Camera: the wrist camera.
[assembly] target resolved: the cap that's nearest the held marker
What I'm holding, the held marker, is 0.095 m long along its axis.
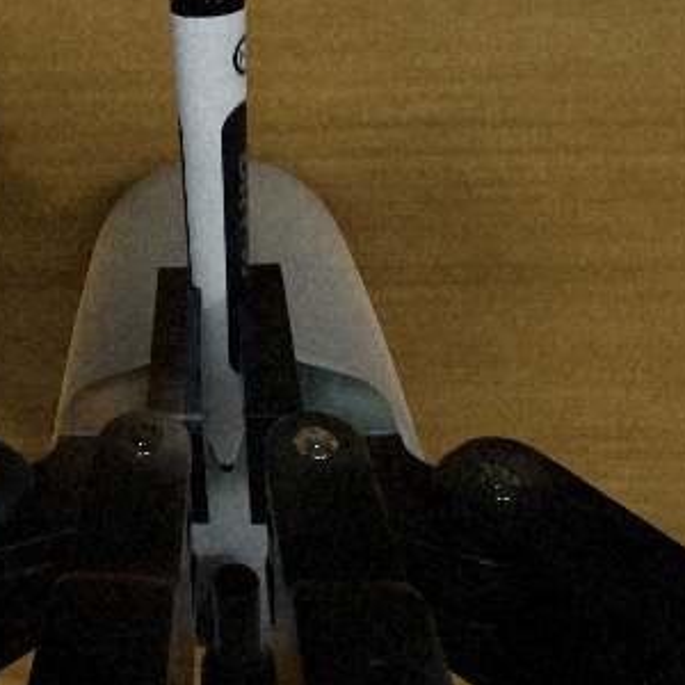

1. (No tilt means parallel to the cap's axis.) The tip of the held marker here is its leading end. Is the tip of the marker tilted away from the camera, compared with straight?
Yes

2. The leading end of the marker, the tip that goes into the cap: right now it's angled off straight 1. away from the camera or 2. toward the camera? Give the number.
1
